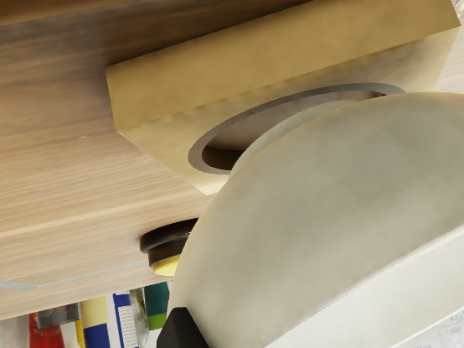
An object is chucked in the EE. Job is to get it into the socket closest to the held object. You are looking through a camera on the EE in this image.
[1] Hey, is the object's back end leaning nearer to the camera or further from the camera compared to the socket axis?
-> nearer
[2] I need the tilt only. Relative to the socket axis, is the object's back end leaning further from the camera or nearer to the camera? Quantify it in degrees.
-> nearer, 11.3°
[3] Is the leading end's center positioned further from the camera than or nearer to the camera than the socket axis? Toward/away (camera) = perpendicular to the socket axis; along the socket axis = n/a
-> nearer
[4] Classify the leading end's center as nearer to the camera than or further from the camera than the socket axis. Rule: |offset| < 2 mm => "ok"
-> nearer
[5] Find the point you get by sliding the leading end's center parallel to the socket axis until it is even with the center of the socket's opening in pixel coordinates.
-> (290, 119)
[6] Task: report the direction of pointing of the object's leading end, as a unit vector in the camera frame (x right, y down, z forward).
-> [-0.41, -0.77, 0.49]
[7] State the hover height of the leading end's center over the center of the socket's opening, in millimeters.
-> 14.9 mm
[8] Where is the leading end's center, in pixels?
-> (301, 156)
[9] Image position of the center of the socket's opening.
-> (297, 136)
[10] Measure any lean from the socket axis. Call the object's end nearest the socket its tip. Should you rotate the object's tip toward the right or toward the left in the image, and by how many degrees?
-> Toward the right, 13.7°
